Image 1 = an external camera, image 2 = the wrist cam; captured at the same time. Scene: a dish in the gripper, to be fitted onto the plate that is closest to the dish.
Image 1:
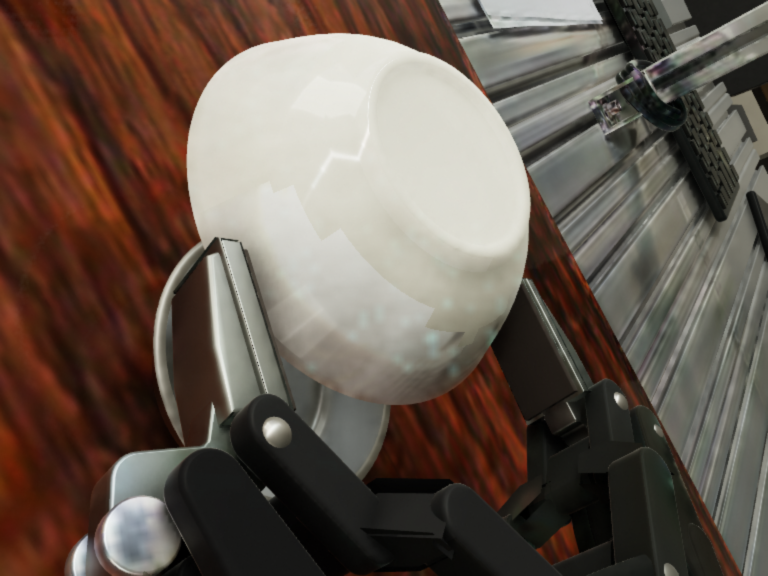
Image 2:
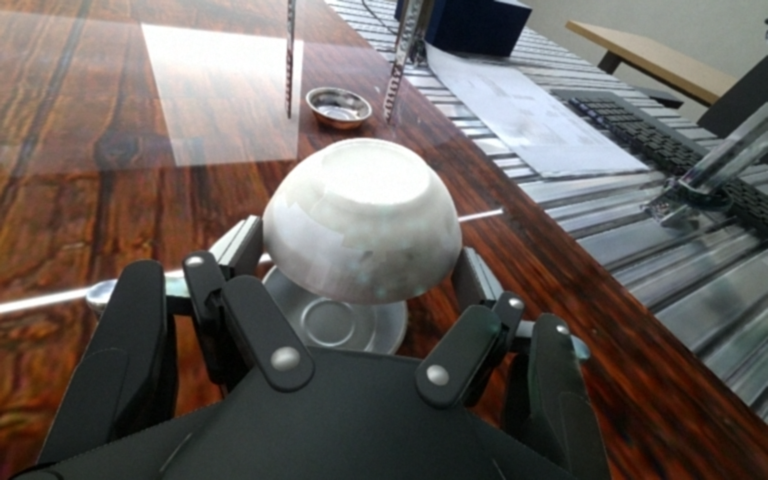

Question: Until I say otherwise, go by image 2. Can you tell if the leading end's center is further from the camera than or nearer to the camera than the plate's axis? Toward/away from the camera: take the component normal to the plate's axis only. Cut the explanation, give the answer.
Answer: further
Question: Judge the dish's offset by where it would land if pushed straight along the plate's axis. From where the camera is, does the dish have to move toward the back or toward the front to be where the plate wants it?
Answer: front
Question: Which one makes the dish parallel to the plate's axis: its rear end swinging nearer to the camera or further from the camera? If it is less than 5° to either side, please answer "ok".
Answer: ok
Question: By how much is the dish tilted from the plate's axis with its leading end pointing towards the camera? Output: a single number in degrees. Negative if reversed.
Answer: +1
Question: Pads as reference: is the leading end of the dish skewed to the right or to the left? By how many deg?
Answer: 2° right
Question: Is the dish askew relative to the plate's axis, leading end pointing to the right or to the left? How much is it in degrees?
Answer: 5° right
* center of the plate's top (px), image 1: (290, 360)
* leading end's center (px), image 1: (367, 212)
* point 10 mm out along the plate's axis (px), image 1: (315, 350)
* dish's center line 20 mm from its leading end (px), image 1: (419, 176)
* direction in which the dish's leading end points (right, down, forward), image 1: [-0.64, 0.35, 0.69]
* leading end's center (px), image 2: (366, 221)
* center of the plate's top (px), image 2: (335, 302)
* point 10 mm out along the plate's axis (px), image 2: (338, 291)
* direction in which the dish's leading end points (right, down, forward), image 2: [-0.15, 0.69, 0.70]
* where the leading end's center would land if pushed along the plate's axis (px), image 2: (356, 257)
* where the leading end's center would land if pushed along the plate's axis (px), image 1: (296, 252)
